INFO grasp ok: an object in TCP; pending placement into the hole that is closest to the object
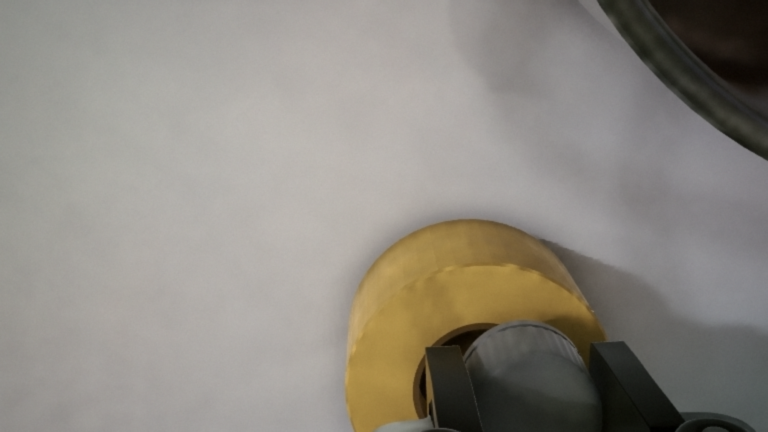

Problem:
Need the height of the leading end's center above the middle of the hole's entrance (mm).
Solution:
15 mm
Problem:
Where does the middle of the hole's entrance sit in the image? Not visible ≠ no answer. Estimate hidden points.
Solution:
(480, 389)
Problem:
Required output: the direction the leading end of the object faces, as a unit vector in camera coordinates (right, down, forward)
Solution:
[0.00, -0.24, 0.97]
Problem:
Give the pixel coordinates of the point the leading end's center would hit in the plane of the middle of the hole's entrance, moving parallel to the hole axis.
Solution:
(508, 352)
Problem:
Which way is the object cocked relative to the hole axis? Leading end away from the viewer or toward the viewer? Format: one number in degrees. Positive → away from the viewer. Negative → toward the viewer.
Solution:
4
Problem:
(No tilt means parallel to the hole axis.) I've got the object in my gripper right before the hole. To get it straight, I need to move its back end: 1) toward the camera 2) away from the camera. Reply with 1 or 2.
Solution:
2
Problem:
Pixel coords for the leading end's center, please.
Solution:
(520, 386)
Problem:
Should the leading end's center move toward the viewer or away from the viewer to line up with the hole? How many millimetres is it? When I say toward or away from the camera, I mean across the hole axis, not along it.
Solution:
Away, 7 mm
